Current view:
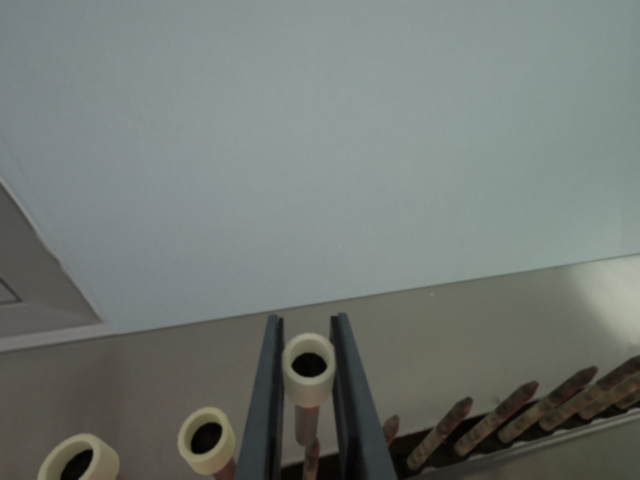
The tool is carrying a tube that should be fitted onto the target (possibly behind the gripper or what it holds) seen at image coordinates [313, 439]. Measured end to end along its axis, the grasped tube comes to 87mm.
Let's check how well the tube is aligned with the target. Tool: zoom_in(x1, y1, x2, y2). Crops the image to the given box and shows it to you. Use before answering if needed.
zoom_in(240, 380, 340, 480)
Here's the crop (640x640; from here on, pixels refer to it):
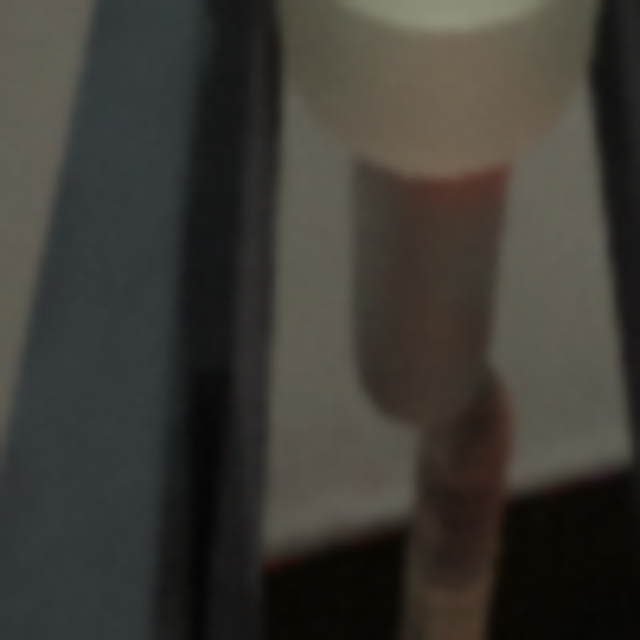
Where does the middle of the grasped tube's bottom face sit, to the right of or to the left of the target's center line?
Left
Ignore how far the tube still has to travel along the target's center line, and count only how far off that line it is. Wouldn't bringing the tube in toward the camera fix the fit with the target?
Yes
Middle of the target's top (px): (472, 378)
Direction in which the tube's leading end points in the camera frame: [-0.05, 0.76, 0.65]
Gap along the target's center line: 1.7 mm
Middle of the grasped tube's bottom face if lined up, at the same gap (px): (473, 371)
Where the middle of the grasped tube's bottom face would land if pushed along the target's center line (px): (421, 354)
